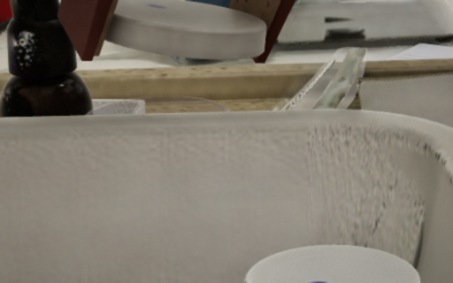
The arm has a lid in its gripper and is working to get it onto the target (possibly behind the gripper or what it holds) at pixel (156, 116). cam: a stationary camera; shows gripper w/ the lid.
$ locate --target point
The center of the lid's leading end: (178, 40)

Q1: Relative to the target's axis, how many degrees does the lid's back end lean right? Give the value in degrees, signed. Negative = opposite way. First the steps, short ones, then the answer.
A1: Leading end at (178, 40)
10 mm back along its center line: (182, 9)
If it were straight, that would be at (177, 9)
The difference has a component of 5.2 px right
At about 3.19 px/mm, that's 5.2 / 3.19 = 1.6 mm
Its back end leans asin(1.6 / 10) = 9° that way, so its leading end points left
So: +9
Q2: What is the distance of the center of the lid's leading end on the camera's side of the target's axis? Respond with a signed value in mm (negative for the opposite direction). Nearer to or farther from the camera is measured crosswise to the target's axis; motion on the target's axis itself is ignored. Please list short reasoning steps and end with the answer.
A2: Leading end at (178, 40), target at (156, 116)
Gap along the axis ≈ 29.8 mm
Pushed straight on, it lands at (182, 130)
Its miss has a component of 15.1 px towards the camera
Scale that way ≈ 0.91 px/mm
Offset = 15.1 / 0.91 = 16.6 mm
So: +16.6
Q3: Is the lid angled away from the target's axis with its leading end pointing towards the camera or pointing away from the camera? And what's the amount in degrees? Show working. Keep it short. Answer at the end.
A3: Leading end at (178, 40)
10 mm back along its center line: (182, 9)
If it were straight, that would be at (177, 9)
The difference has a component of 0.4 px away from the camera
At about 0.72 px/mm, that's 0.4 / 0.72 = 0.6 mm
Its back end leans asin(0.6 / 10) = 3° that way, so its leading end points towards the camera
So: towards, 3 deg
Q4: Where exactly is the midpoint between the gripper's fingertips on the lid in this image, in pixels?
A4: (163, 37)
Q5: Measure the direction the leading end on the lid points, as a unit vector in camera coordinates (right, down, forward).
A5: [-0.13, 0.96, 0.24]
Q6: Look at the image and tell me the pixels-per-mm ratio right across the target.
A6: 3.0
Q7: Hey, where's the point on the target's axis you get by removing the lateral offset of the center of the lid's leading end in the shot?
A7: (152, 29)
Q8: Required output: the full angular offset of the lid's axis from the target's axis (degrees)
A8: 10 deg
